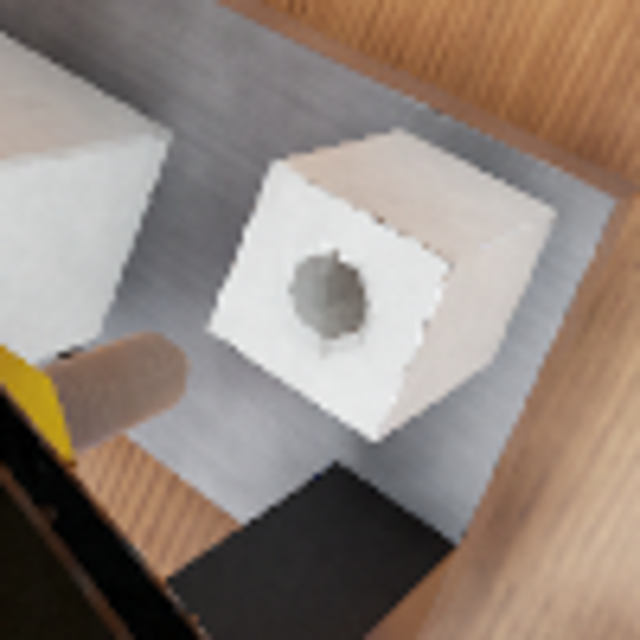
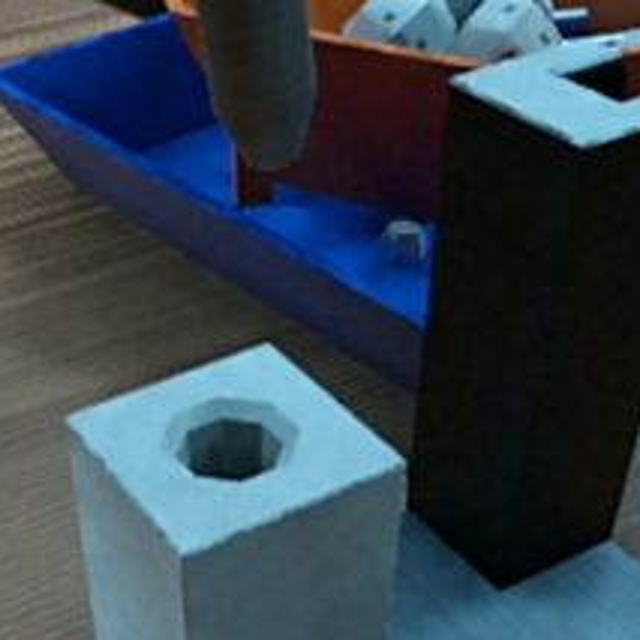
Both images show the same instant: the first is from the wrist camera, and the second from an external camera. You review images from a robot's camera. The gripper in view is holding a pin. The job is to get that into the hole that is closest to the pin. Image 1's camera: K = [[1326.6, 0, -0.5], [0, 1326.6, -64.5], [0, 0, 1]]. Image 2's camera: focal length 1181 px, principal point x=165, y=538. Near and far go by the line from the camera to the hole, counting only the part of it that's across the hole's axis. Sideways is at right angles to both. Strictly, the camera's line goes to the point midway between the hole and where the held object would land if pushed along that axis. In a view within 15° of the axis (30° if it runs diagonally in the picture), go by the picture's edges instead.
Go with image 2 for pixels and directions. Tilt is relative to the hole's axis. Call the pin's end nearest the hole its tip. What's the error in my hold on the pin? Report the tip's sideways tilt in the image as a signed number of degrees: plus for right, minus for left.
8°
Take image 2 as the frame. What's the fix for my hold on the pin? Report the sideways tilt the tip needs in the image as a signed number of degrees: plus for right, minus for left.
-8°
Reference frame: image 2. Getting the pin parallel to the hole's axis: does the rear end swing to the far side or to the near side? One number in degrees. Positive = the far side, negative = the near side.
0
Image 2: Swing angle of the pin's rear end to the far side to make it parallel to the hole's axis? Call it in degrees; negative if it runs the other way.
0
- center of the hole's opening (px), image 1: x=322, y=298
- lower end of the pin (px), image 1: x=171, y=363
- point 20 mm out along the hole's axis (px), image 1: x=241, y=334
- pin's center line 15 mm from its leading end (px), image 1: x=105, y=391
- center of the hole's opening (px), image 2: x=229, y=437
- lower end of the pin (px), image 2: x=273, y=160
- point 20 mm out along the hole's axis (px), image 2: x=224, y=250
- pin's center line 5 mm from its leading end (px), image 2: x=264, y=98
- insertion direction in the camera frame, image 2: [0.06, 0.74, 0.67]
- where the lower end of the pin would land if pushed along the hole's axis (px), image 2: x=272, y=441
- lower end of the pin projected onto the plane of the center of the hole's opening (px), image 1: x=294, y=308
